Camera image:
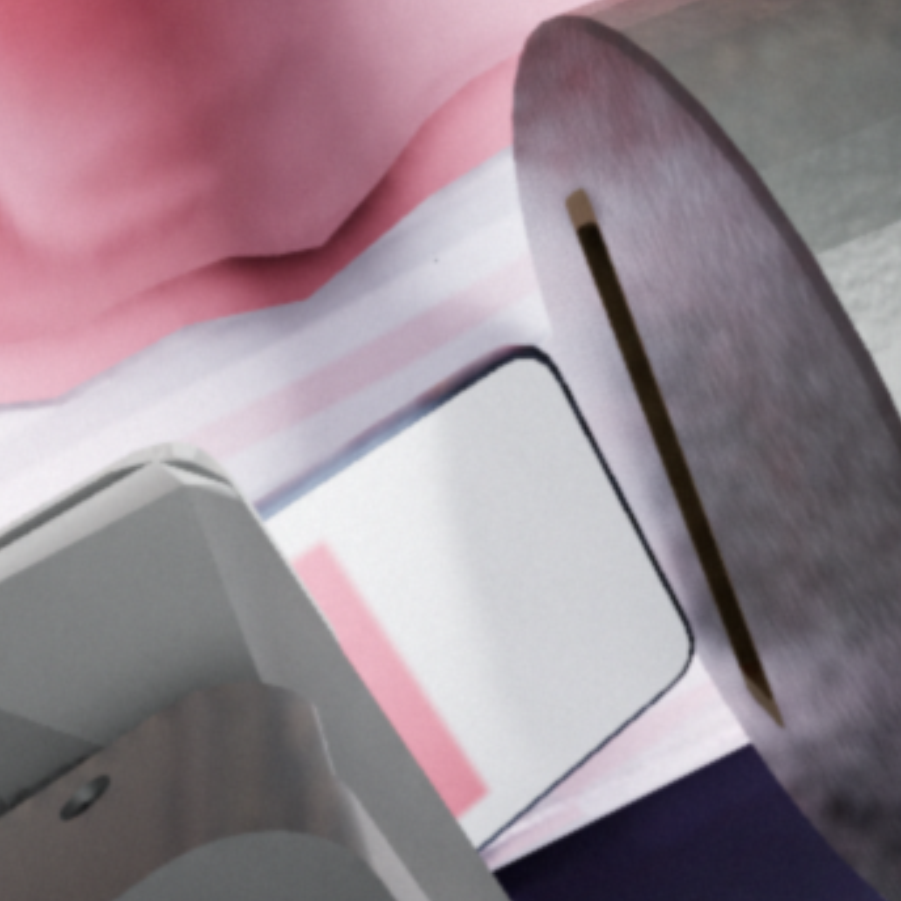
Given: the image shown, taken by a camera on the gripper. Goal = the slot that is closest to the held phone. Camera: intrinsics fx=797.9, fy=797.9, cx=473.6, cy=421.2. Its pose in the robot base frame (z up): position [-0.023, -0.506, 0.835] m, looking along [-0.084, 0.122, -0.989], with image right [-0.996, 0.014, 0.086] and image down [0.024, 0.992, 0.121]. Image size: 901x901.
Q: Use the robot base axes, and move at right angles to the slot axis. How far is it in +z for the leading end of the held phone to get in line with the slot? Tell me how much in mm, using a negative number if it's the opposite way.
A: 26.1

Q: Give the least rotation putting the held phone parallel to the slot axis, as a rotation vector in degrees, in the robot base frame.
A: [-6, 14, -9]

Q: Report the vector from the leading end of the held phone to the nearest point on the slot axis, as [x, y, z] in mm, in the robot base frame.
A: [3.5, -9.0, 26.1]

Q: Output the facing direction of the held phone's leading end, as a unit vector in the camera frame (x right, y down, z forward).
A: [0.80, -0.54, 0.27]

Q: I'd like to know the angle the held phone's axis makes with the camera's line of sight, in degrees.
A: 69°

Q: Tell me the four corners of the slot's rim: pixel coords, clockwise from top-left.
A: (575, 228), (594, 218), (776, 706), (741, 670)

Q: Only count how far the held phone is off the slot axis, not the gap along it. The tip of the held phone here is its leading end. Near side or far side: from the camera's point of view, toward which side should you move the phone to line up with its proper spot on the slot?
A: Near side

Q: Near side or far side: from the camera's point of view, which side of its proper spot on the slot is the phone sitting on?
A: Far side

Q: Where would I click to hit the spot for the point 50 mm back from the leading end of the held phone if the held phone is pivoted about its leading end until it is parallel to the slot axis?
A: (374, 604)

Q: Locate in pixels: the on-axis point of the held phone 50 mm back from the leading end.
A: (401, 664)

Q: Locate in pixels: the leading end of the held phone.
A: (619, 500)

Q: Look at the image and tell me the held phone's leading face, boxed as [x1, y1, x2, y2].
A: [533, 344, 699, 639]

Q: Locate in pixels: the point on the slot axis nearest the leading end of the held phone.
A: (643, 480)

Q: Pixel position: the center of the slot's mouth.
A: (675, 466)

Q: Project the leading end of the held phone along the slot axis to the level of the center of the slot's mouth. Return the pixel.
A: (646, 489)

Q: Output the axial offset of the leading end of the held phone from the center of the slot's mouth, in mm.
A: 5.5 mm

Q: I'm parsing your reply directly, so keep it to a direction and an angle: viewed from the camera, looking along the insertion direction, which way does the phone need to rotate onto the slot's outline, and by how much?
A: counterclockwise 7°

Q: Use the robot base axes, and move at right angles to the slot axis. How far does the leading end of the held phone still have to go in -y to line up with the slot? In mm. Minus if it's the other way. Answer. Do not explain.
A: 9.0

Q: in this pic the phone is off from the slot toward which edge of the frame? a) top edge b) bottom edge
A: b

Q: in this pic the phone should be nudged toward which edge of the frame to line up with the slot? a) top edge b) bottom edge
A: a

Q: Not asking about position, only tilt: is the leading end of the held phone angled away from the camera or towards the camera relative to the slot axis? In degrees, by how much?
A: Away, 12°

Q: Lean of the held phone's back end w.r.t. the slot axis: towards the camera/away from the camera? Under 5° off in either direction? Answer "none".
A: Towards
